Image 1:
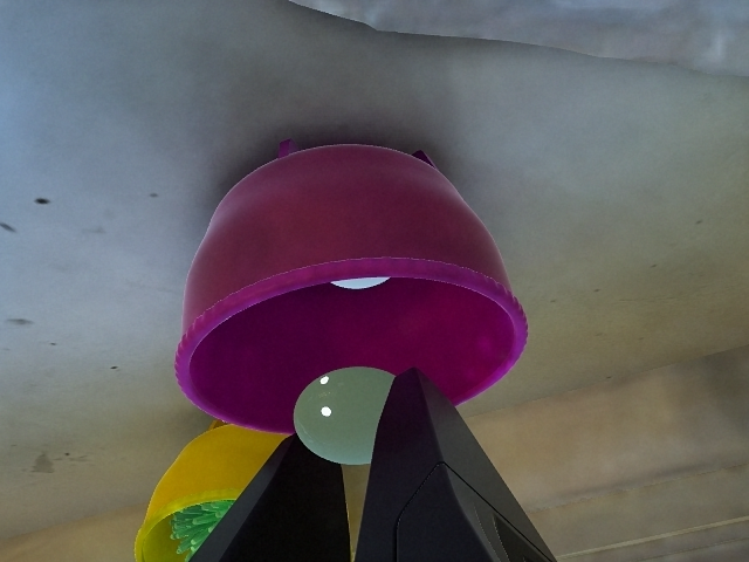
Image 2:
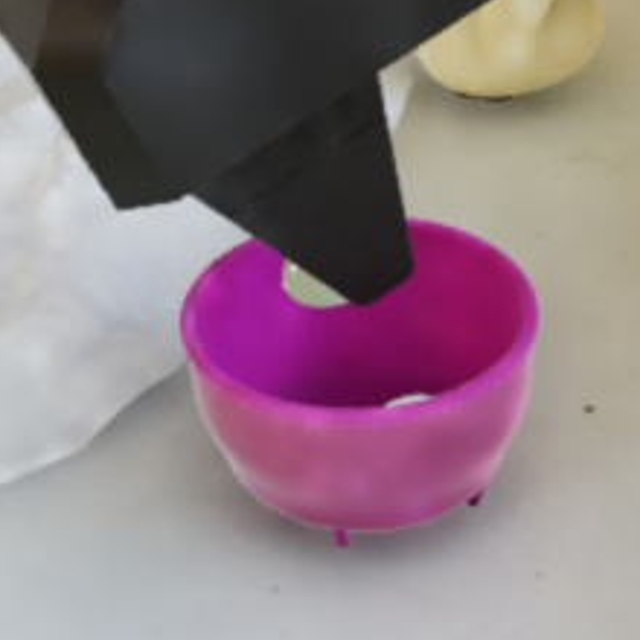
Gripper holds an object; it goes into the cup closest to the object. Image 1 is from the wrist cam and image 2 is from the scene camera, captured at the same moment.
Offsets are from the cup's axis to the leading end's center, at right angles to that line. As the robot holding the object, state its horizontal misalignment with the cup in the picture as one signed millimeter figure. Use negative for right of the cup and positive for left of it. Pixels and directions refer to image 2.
+0.8 mm
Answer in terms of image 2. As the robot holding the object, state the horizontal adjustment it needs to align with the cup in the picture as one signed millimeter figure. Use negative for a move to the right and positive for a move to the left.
-0.8 mm
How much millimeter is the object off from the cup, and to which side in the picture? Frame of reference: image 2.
0.8 mm to the left
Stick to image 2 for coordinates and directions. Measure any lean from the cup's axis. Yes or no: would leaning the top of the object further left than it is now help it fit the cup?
no
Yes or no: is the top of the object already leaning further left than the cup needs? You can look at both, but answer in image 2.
yes
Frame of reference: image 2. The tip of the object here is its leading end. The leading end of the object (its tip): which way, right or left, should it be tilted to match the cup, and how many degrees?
Left, 19°
